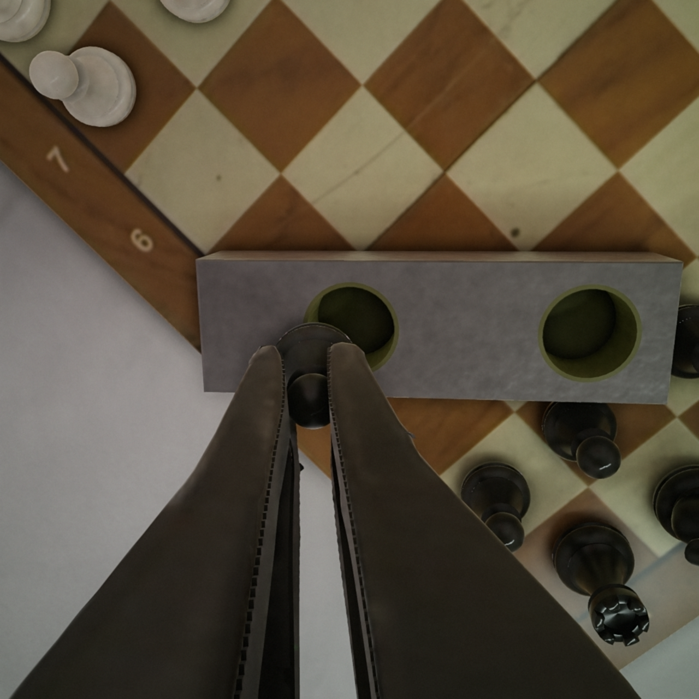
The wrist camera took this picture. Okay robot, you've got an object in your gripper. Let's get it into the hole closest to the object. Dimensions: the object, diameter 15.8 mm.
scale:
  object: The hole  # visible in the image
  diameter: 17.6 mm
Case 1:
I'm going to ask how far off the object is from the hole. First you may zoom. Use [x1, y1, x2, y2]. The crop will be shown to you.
[210, 220, 430, 440]
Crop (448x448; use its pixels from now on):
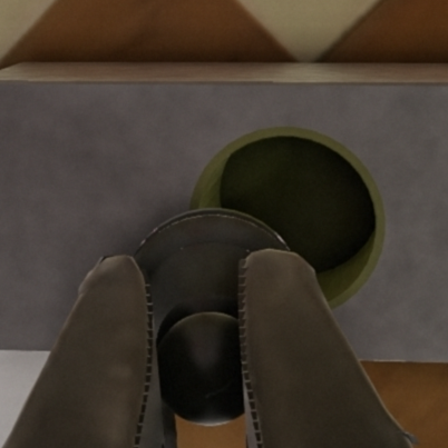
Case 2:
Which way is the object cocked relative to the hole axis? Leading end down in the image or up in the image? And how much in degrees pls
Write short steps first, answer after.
Leading end at (213, 292)
20 mm back along its center line: (209, 369)
If it were straight, that would be at (172, 361)
The difference has a component of 7.7 px down in the image
At about 12.64 px/mm, that's 7.7 / 12.64 = 0.6 mm
Its back end leans asin(0.6 / 20) = 2° that way, so its leading end points up in the image
So: up, 2°
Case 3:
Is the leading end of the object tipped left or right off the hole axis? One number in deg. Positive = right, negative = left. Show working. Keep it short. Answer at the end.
Leading end at (213, 292)
20 mm back along its center line: (209, 369)
If it were straight, that would be at (172, 361)
The difference has a component of 36.9 px right
At about 13.15 px/mm, that's 36.9 / 13.15 = 2.8 mm
Its back end leans asin(2.8 / 20) = 8° that way, so its leading end points left
So: -8
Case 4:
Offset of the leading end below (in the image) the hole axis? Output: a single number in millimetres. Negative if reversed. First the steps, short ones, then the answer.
Leading end at (213, 292), hole at (286, 224)
Gap along the axis ≈ 14.1 mm
Pushed straight in, it lands at (236, 254)
Its miss has a component of 31.3 px down in the image
Scale that way ≈ 9.84 px/mm
Offset = 31.3 / 9.84 = 3.2 mm
So: 3.2
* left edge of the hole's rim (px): (197, 222)
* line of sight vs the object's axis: 17°
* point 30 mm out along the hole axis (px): (245, 308)
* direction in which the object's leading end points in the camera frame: [-0.03, -0.27, 0.96]
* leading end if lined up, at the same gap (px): (269, 259)
